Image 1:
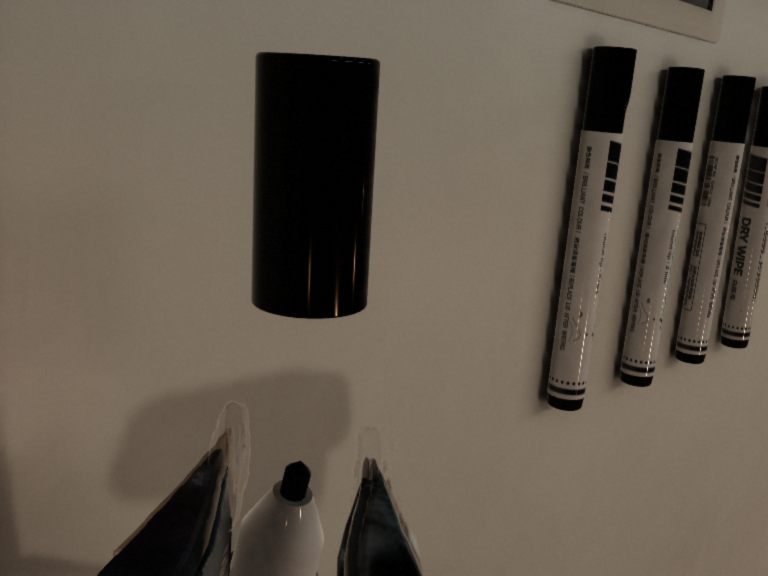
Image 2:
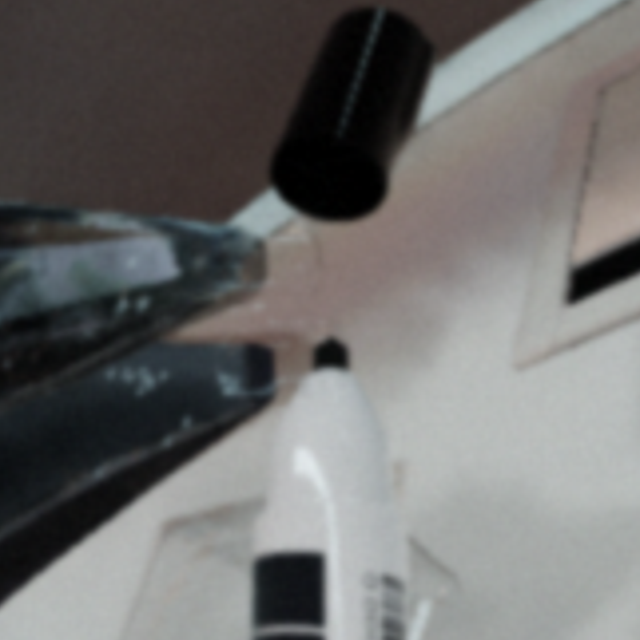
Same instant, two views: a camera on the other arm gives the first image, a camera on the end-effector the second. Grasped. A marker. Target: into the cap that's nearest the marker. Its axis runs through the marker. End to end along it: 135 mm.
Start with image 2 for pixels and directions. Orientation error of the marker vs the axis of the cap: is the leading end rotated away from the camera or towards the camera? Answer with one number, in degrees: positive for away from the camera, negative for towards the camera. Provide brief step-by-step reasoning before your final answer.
If it were straight, the marker would be seen about 50° from end-on
It's seen about 58° from end-on
Its back end leans 58 - 50 = 8° away from the camera, so its leading end points towards the camera
Final answer: -8
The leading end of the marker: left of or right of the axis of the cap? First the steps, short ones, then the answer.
Leading end at x=331, y=335, cap at x=328, y=180
Gap along the axis ≈ 25.8 mm
Pushed straight in, it lands at x=376, y=188
Its miss has a component of 48.5 px right
Scale that way ≈ 8.08 px/mm
Offset = 48.5 / 8.08 = 6.0 mm
Final answer: Right
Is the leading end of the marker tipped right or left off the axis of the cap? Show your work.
Leading end at x=331, y=335
30 mm back along its center line: x=329, y=590
If it were straight, that would be at x=267, y=565
The difference has a component of 69.7 px right
At about 10.12 px/mm, that's 69.7 / 10.12 = 6.9 mm
Its back end leans asin(6.9 / 30) = 13° that way, so its leading end points left
Final answer: Left
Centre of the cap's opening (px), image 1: x=309, y=302
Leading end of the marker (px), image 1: x=300, y=460
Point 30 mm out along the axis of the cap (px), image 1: x=301, y=508
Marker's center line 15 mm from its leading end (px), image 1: x=281, y=537
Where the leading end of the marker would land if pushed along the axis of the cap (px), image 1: x=307, y=290
